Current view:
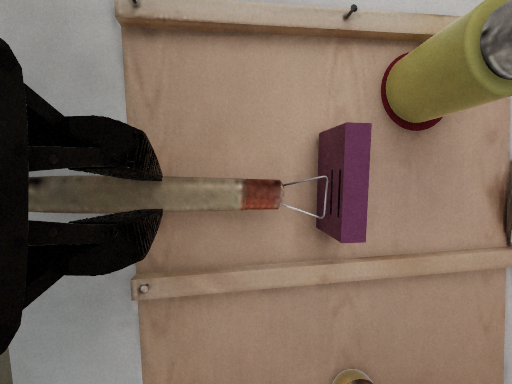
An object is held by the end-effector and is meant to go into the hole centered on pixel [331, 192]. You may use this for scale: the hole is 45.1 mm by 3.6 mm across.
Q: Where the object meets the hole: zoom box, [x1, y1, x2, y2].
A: [160, 90, 370, 300]
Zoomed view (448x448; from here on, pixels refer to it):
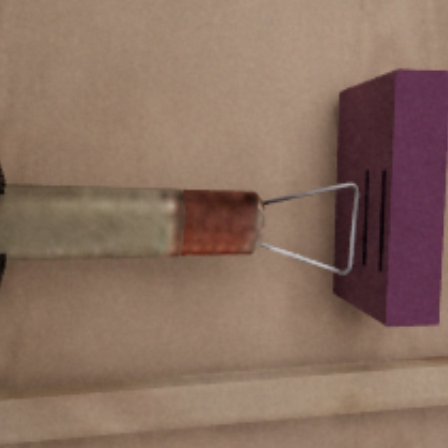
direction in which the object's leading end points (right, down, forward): [0.94, 0.00, 0.34]
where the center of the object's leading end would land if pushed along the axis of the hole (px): [362, 229]
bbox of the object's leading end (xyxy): [351, 186, 359, 271]
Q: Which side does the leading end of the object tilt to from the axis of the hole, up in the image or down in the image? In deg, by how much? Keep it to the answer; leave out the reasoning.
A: 0°
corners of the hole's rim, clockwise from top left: [365, 169], [369, 168], [365, 266], [362, 265]
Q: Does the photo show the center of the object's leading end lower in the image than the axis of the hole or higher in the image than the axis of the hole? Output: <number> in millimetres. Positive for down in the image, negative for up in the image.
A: 5.3
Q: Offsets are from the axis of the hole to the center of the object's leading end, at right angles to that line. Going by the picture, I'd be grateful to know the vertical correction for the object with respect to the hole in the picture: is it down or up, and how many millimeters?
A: Up, 5.3 mm
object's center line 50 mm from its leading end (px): [259, 229]
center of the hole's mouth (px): [365, 217]
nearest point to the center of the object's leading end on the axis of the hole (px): [358, 217]
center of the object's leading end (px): [355, 229]
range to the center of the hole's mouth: 25.2 cm
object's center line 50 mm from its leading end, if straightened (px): [251, 229]
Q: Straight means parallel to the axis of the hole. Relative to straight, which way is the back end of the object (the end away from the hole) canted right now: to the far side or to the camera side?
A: Camera side
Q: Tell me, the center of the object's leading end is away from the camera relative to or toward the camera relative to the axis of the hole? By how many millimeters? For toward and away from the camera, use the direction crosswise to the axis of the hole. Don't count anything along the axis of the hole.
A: Can't tell exactly from this view: probably between 3.0 mm toward and 7.0 mm away. A closer look or another angle would help.
